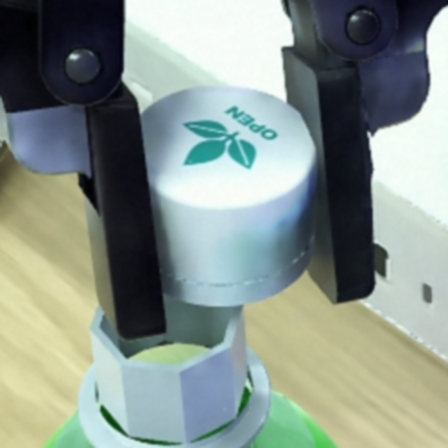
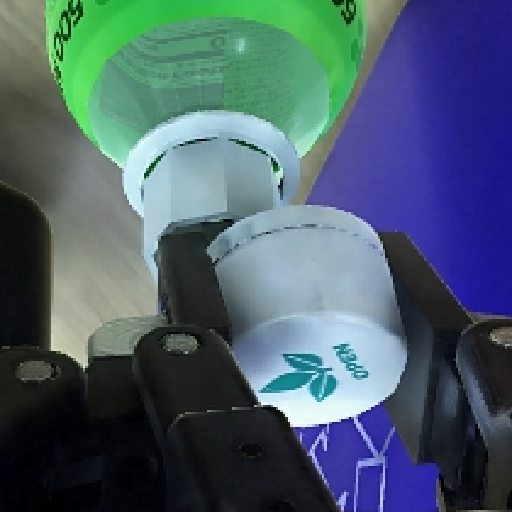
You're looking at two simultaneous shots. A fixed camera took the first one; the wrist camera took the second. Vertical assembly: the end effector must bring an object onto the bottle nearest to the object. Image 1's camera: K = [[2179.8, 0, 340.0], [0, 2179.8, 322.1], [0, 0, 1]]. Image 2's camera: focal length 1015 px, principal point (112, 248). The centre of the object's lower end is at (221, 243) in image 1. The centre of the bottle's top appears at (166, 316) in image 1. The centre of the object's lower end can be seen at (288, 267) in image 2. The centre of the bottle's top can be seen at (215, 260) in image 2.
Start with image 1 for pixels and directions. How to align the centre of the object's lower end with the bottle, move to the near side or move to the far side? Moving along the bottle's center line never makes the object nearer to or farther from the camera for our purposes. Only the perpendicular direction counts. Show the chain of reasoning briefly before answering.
Image 1: leading end at (221, 243), bottle at (166, 316)
Image 2: leading end at (288, 267), bottle at (215, 260)
Let g be the gap along the axis, d the offset away from image 1's camera, and s the offset to the right in image 1
s ≈ 9.6 mm
In image 1 it looks 10.7 mm out along the axis: 0.69 g + 0.72 d - 0.01 s = 10.7
In image 2 it looks 1.7 mm out along the axis: 0.77 g - 0.61 d + 0.18 s = 1.7
Solving: g = 6.7 mm, d = 8.5 mm
=> Near side

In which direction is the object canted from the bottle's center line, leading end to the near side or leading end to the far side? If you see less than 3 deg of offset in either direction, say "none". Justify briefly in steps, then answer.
Leading end at (221, 243)
20 mm back along its center line: (221, 145)
If it were straight, that would be at (215, 149)
The difference has a component of 3.1 px to the far side
At about 4.4 px/mm, that's 3.1 / 4.4 = 0.7 mm
Its tail end leans asin(0.7 / 20) = 2° that way, so its leading end points to the near side
=> none
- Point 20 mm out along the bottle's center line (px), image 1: (157, 225)
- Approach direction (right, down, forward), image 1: [0.01, 0.69, 0.73]
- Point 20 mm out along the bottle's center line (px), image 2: (219, 359)
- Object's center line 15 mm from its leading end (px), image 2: (303, 344)
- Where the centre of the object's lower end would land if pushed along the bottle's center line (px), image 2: (285, 235)
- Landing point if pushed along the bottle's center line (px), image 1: (223, 273)
